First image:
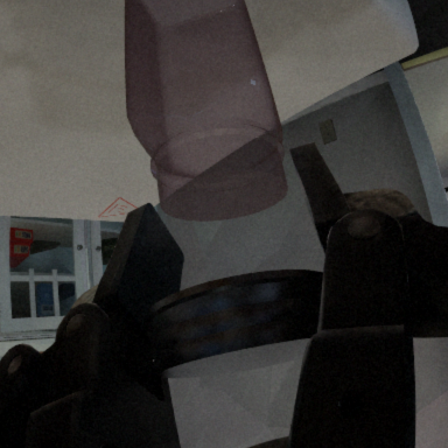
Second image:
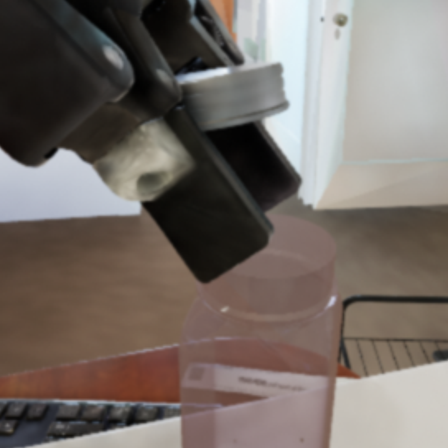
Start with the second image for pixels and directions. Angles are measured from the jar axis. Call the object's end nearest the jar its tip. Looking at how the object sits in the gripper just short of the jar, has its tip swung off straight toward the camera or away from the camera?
Its tip has swung 8° toward the camera.
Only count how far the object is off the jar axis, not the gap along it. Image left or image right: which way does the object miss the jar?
Image left
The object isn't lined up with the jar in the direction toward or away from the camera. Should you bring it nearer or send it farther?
Nearer
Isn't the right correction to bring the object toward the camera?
Yes
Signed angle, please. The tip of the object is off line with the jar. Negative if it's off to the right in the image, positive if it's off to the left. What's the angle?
-8°
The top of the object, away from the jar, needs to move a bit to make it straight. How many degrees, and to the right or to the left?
8° to the right
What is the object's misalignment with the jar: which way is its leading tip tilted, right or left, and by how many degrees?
Right, 8 degrees
